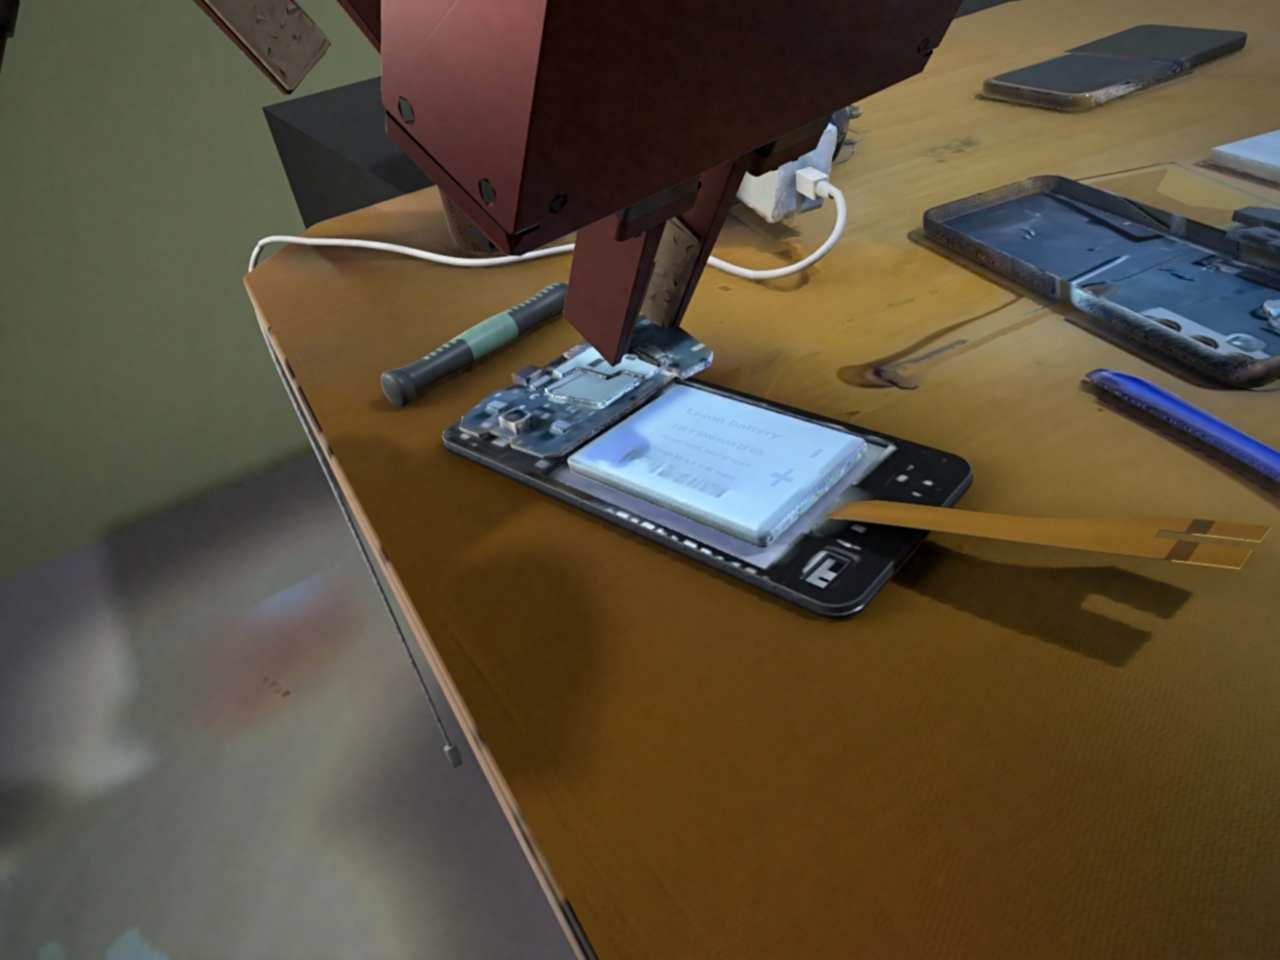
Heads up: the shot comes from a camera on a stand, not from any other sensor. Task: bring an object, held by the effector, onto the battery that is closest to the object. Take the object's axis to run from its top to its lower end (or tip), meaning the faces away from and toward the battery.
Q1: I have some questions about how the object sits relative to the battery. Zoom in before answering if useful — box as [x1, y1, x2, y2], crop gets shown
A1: [310, 60, 1020, 770]
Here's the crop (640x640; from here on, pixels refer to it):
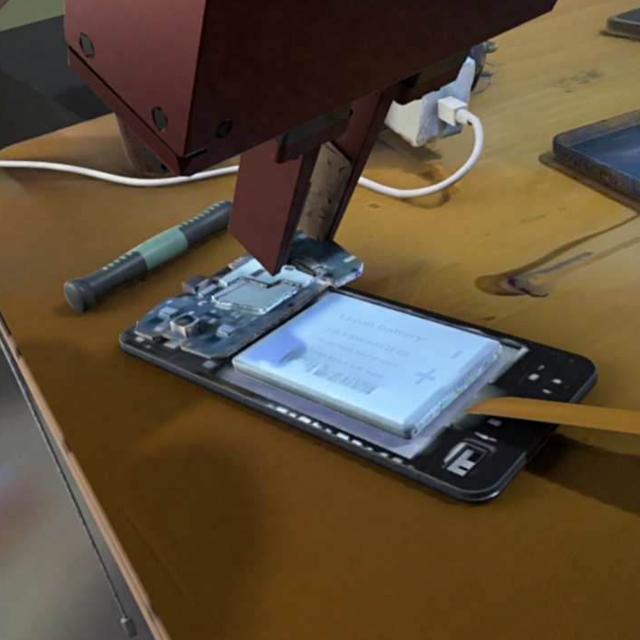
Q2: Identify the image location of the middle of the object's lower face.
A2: (305, 256)
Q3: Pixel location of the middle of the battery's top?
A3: (362, 350)
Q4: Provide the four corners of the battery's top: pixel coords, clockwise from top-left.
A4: (228, 359), (326, 288), (504, 341), (410, 431)
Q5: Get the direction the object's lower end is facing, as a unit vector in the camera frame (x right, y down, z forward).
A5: [0.12, 0.80, 0.58]
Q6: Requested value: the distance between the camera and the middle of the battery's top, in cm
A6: 28.6 cm
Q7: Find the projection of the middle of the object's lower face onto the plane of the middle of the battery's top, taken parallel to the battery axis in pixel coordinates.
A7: (316, 329)
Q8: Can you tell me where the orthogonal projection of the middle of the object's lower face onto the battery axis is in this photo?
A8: (353, 274)
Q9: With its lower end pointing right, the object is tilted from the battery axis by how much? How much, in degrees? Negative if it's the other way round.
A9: -1
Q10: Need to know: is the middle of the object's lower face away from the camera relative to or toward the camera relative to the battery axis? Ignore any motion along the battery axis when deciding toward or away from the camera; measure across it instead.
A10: away
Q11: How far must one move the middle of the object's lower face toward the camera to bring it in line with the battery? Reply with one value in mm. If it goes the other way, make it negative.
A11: 17.3
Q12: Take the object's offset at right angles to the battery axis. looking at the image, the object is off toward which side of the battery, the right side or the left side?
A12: the left side
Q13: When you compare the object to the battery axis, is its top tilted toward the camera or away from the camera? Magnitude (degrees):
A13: toward, 1°
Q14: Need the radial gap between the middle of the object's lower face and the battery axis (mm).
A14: 22.8 mm
